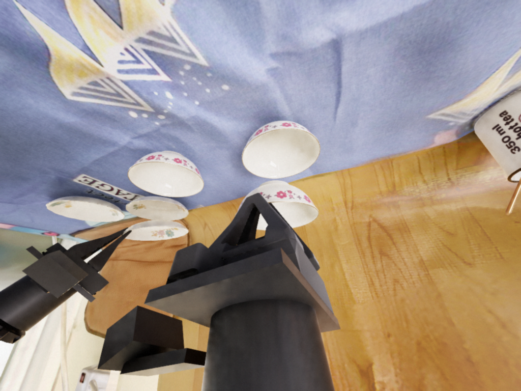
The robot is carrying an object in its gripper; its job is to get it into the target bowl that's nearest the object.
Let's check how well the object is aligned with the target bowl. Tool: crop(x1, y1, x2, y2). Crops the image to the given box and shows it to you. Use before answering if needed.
crop(210, 90, 360, 240)
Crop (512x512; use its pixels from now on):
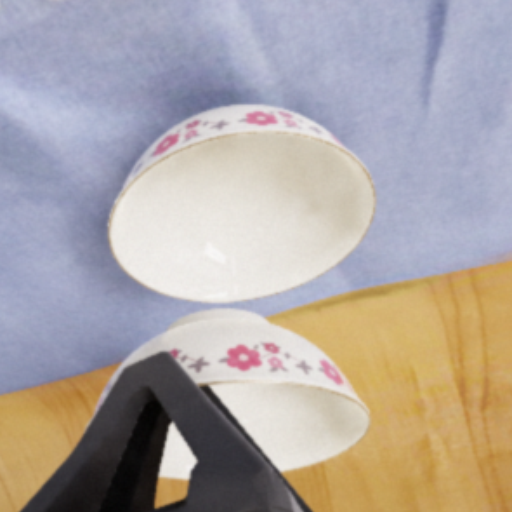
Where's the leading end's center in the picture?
(217, 337)
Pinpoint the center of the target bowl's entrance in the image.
(240, 232)
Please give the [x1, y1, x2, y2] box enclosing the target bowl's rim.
[112, 135, 371, 300]
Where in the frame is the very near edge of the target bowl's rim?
(232, 137)
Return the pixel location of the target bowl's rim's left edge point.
(115, 251)
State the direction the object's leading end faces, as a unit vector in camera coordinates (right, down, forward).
[-0.03, -0.89, 0.45]
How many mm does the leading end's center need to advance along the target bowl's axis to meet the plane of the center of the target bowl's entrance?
30.1 mm
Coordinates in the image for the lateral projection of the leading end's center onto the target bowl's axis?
(251, 307)
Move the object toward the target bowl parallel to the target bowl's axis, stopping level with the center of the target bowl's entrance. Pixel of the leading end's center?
(209, 265)
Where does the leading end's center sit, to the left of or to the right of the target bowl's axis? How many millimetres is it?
left, 12.5 mm
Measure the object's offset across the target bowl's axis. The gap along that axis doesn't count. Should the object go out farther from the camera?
No
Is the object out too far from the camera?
Yes
